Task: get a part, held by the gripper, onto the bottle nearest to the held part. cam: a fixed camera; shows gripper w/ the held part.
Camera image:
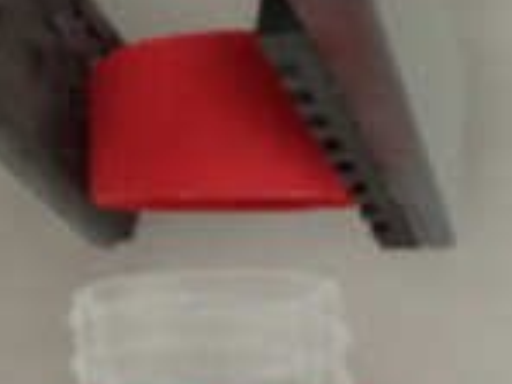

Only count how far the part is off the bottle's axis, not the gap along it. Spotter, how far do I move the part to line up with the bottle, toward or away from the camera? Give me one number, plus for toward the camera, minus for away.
+13.5 mm
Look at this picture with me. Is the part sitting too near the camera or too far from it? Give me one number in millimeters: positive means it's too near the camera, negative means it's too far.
-13.5 mm
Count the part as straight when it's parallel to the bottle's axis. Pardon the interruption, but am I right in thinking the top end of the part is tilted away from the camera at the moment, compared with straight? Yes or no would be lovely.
Yes
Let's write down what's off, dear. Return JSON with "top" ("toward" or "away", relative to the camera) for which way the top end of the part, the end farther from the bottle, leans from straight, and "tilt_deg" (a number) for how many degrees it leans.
{"top": "away", "tilt_deg": 9}
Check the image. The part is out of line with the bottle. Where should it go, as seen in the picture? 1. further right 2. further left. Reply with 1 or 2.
2
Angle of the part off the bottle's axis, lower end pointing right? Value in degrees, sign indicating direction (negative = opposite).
-3
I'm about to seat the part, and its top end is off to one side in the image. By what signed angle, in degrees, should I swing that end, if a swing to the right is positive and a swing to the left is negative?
-3°
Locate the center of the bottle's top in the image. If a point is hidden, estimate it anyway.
(202, 289)
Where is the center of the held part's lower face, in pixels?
(230, 204)
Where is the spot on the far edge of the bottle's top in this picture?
(203, 269)
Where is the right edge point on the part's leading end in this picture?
(378, 203)
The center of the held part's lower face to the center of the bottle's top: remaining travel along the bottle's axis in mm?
6.9 mm
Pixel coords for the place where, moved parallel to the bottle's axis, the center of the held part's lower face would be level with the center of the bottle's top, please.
(236, 267)
